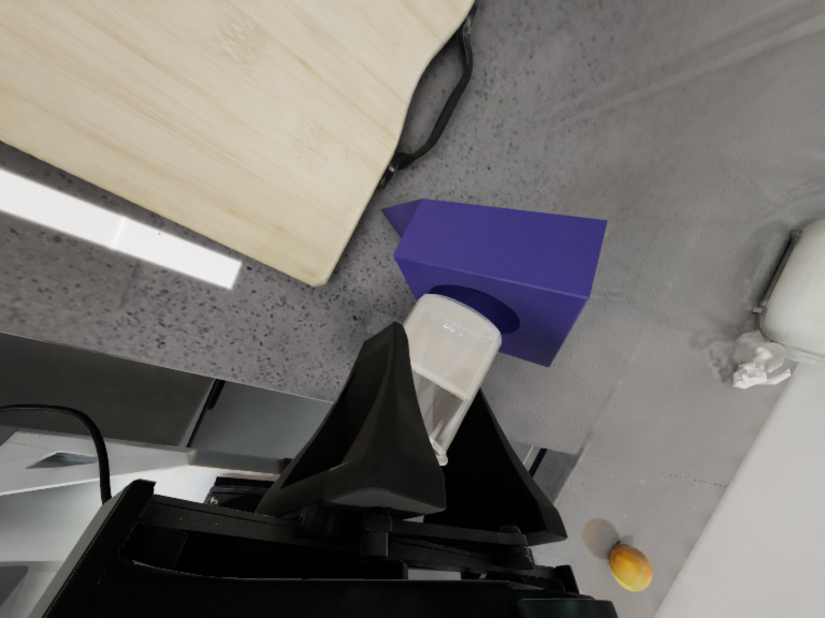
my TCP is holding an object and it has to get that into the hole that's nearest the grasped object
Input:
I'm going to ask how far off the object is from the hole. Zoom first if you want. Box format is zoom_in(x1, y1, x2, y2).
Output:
zoom_in(360, 220, 590, 450)
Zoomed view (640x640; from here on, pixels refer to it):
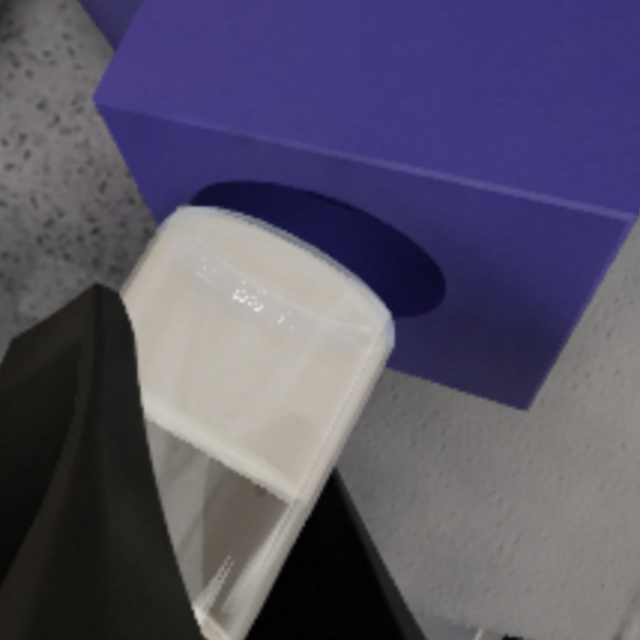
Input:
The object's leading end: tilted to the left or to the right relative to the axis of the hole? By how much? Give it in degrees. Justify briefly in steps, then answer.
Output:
Leading end at (285, 264)
30 mm back along its center line: (200, 418)
If it were straight, that would be at (221, 426)
The difference has a component of 23.3 px to the left
At about 6.25 px/mm, that's 23.3 / 6.25 = 3.7 mm
Its back end leans asin(3.7 / 30) = 7° that way, so its leading end points to the right
Answer: 7° right
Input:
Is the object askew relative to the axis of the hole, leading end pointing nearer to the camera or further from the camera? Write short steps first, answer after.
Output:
If it were straight, the object would be seen about 68° from end-on
It's seen about 75° from end-on
Its back end leans 75 - 68 = 7° further from the camera, so its leading end points nearer to the camera
Answer: Nearer
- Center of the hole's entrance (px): (310, 255)
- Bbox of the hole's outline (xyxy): [188, 181, 446, 317]
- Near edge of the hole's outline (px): (334, 198)
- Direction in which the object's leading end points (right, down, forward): [0.50, -0.84, 0.19]
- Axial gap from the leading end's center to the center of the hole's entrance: 2.8 mm
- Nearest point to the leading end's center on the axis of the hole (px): (304, 269)
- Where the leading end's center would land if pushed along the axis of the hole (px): (291, 250)
